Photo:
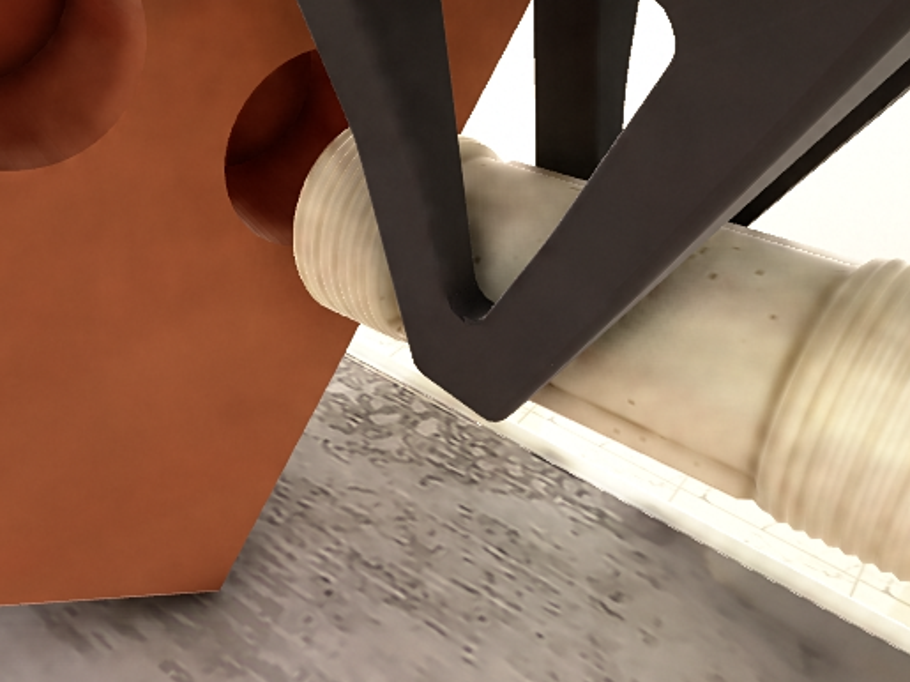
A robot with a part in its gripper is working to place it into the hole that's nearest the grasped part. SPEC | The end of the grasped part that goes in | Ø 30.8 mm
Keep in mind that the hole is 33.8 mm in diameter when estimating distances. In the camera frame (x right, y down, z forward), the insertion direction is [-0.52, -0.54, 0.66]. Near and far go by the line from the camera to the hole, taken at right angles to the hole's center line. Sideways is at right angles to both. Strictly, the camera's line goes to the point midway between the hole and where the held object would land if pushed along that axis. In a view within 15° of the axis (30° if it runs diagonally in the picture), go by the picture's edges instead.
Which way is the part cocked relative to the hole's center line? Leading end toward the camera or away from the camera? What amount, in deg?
toward, 6°
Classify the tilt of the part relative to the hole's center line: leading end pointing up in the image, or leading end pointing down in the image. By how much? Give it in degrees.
down, 14°
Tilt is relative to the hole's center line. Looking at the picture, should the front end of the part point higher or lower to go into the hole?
higher
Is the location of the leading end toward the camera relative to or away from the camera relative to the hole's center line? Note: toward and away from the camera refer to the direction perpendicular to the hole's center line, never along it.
away
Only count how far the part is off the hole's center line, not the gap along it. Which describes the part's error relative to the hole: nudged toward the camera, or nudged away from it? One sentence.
It's nudged away from the camera.
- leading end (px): (361, 213)
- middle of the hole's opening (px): (320, 152)
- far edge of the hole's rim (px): (379, 201)
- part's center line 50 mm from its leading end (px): (659, 326)
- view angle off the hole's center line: 39°
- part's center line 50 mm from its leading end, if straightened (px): (585, 399)
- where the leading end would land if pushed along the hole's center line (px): (321, 179)
